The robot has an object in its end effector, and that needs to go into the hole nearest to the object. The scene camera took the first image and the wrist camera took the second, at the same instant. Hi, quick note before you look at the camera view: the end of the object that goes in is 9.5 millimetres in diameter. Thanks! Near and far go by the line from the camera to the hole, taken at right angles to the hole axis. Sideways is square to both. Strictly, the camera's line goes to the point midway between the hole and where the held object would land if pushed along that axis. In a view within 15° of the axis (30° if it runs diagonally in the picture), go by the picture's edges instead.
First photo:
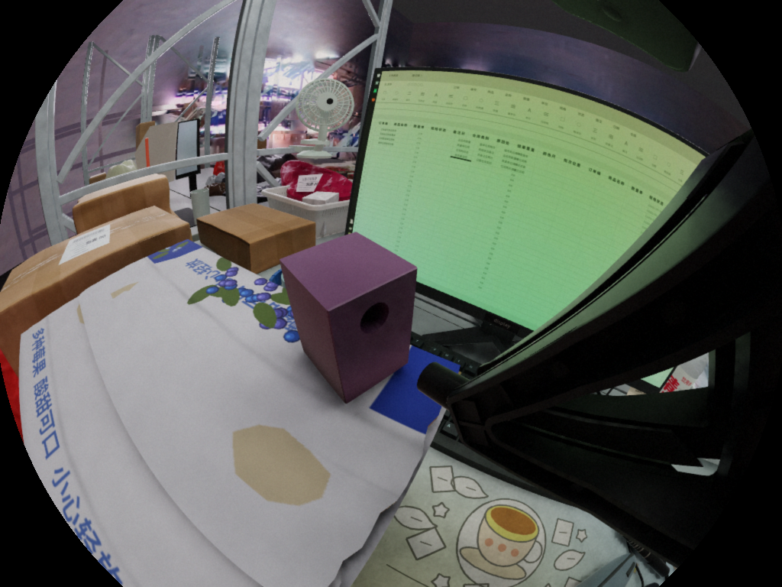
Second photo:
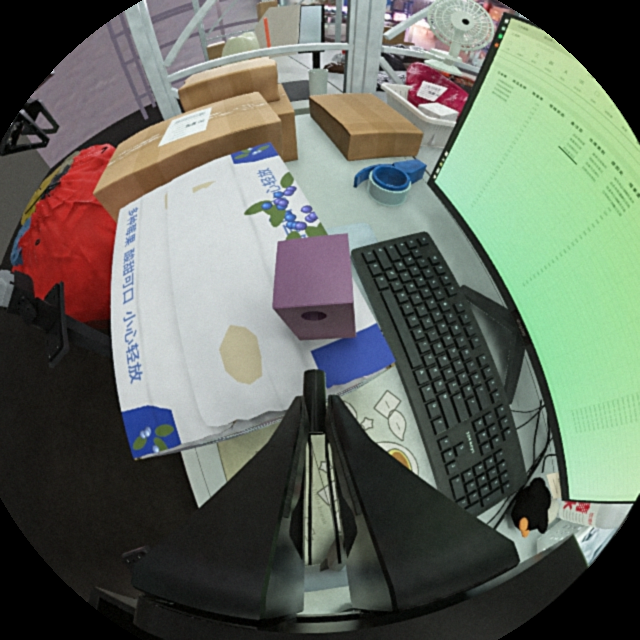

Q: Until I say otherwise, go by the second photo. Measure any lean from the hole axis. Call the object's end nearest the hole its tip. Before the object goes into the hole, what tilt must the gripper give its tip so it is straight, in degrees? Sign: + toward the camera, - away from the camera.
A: +12°
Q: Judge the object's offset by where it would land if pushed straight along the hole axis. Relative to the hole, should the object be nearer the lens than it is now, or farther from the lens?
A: Nearer
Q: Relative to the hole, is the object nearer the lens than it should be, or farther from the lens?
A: Farther
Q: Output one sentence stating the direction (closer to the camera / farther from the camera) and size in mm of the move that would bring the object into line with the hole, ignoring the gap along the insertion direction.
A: Move it 4 mm closer to the camera.
